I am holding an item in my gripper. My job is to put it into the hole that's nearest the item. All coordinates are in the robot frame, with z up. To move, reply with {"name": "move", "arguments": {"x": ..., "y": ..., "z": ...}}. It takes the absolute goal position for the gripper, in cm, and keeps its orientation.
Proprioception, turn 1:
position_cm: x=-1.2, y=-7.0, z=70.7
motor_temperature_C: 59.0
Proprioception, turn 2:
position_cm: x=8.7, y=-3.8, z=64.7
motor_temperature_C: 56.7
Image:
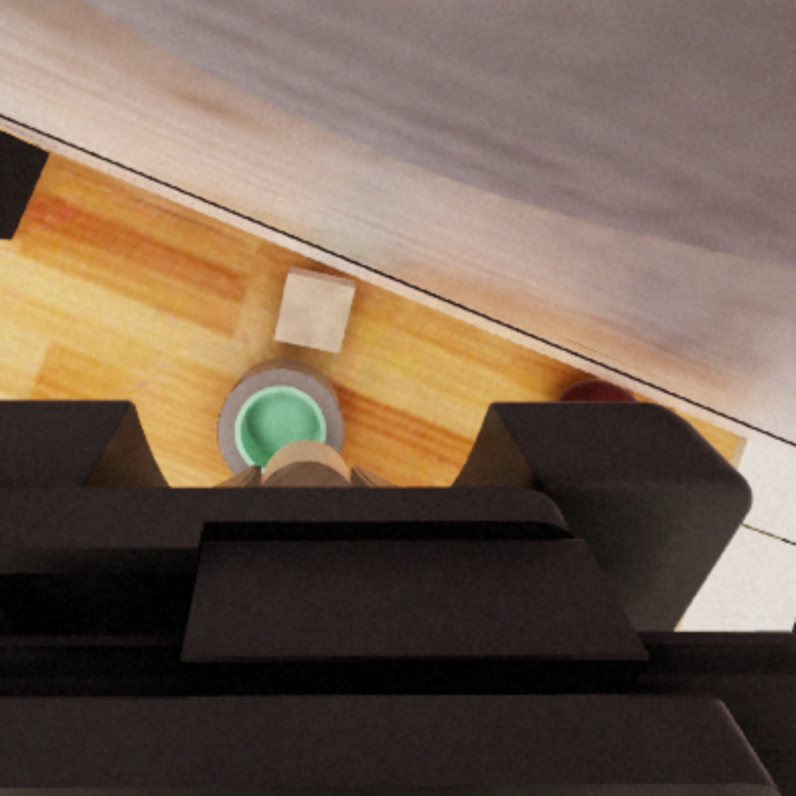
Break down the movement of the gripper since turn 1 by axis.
x=9.9, y=3.2, z=-6.0
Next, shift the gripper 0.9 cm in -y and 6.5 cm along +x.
{"name": "move", "arguments": {"x": 15.2, "y": -4.7, "z": 64.7}}
